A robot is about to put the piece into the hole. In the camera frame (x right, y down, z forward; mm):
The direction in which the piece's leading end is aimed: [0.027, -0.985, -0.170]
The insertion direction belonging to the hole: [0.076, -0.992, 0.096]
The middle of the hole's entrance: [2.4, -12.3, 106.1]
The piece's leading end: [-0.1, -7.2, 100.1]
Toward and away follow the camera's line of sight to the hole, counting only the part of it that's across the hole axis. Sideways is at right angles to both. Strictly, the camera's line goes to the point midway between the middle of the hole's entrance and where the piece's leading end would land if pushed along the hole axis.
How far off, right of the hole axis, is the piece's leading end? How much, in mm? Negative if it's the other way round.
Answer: -2
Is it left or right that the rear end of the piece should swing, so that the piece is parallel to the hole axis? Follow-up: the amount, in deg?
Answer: Left, 3°
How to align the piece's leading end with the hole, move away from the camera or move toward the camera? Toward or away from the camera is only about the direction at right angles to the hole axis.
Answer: Away
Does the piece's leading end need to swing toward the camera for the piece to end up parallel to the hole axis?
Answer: No
